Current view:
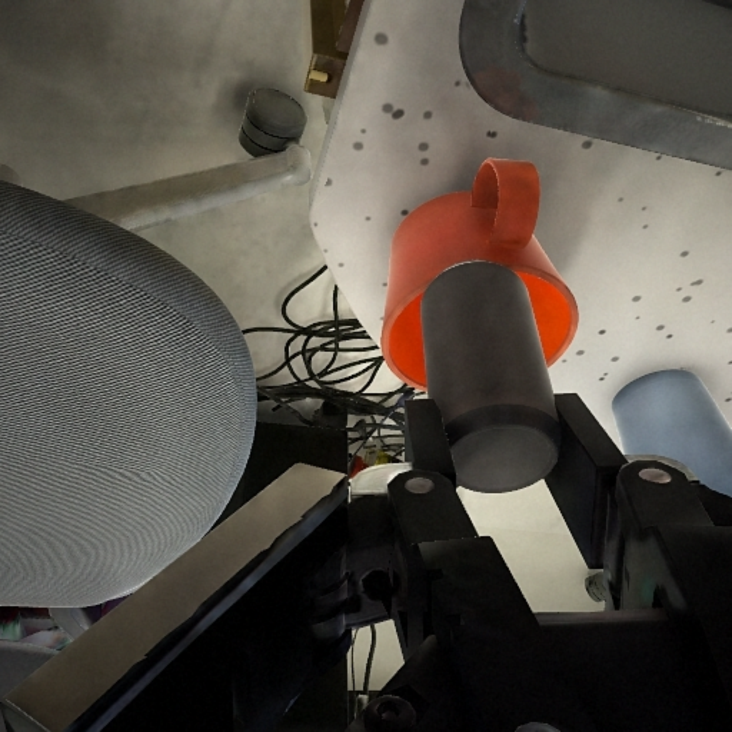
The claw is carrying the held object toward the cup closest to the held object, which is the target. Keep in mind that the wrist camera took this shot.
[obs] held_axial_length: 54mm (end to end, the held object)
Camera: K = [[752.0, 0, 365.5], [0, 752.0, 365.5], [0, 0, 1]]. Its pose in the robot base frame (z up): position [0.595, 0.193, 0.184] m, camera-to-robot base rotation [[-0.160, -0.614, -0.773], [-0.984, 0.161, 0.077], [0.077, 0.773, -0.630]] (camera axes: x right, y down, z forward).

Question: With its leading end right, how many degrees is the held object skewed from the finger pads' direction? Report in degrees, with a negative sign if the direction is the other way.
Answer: 1

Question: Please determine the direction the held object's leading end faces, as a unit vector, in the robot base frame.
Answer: [-0.11, -0.05, -0.99]

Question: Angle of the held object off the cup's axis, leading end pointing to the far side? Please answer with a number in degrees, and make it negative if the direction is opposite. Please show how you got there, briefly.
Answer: Leading end at (472, 296)
50 mm back along its center line: (498, 446)
If it were straight, that would be at (510, 459)
The difference has a component of 13.9 px to the near side
At about 2.41 px/mm, that's 13.9 / 2.41 = 5.8 mm
Its rear end leans asin(5.8 / 50) = 7° that way, so its leading end points to the far side
Answer: 7

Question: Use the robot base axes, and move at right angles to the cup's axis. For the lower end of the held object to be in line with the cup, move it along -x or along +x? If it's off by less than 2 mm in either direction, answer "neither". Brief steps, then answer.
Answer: Move right ≈ -0.7 mm, along [0.10, -0.99, 0.00]
Move to the far side ≈ 26.9 mm, along [-0.99, -0.10, 0.00]
x: -0.7 × 0.1 + 26.9 × -0.99 = -26.7 mm
Answer: -x

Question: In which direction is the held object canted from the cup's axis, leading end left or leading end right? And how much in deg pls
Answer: right, 2°

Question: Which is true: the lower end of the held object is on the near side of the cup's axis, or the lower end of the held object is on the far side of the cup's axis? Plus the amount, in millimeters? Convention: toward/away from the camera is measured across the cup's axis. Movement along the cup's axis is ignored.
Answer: near side, 26.9 mm

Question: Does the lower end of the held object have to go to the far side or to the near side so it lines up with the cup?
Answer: far side
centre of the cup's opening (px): (479, 338)
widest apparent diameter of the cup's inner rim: 184 px
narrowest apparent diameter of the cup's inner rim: 117 px
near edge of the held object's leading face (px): (464, 258)
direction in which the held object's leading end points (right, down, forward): [-0.01, -0.71, 0.71]
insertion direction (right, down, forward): [-0.08, -0.77, 0.63]
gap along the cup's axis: 7.9 mm
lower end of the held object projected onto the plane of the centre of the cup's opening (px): (467, 274)
